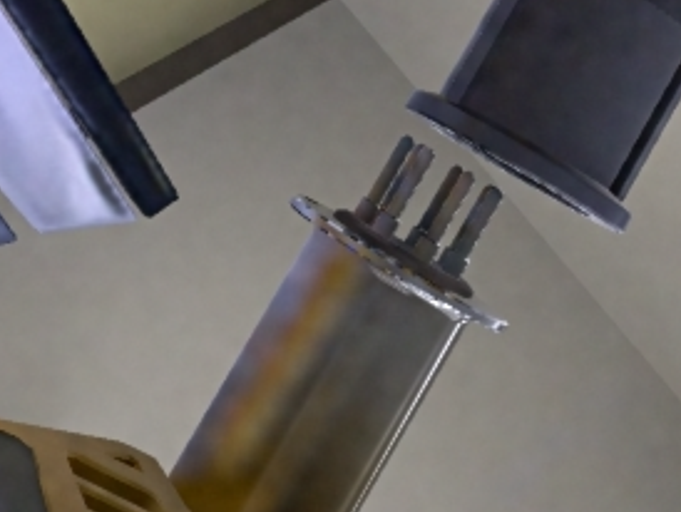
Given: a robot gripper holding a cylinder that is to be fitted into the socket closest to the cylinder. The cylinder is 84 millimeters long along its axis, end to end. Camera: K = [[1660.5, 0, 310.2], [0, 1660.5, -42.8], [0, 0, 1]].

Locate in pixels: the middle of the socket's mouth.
(511, 170)

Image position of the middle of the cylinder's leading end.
(455, 163)

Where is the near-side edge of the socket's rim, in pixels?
(514, 168)

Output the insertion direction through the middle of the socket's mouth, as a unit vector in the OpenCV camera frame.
[0.51, -0.85, 0.08]

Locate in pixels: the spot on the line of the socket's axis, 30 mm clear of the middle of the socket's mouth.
(384, 388)

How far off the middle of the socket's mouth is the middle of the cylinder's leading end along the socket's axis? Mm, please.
2.9 mm

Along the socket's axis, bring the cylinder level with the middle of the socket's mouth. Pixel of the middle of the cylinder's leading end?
(468, 142)

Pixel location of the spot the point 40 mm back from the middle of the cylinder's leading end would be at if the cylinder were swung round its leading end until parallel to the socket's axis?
(279, 465)
